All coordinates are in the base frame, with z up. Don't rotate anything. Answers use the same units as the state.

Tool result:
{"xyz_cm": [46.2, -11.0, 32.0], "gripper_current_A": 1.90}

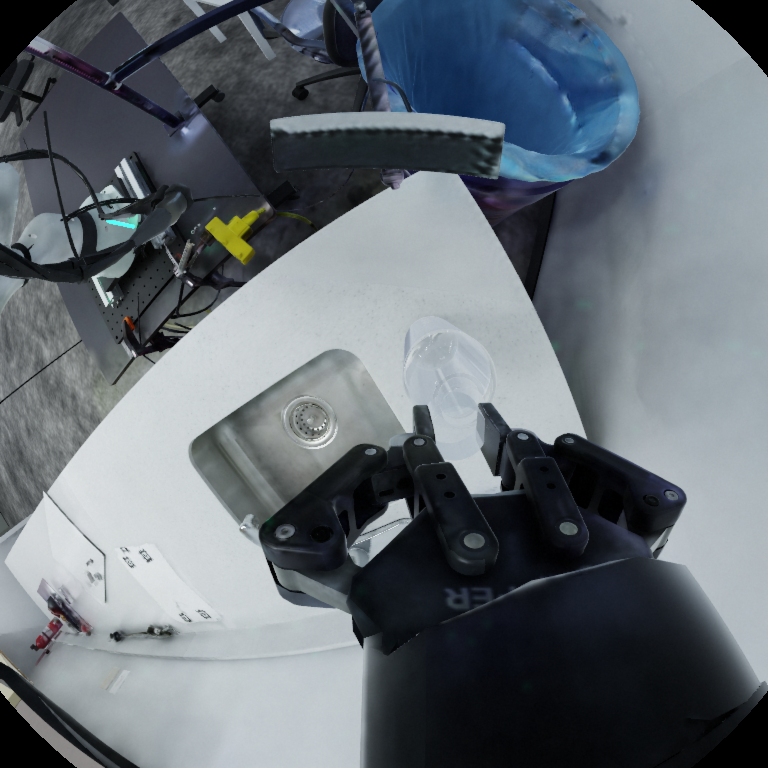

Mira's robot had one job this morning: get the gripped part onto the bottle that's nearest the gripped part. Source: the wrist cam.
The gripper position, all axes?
[46.2, -11.0, 32.0]
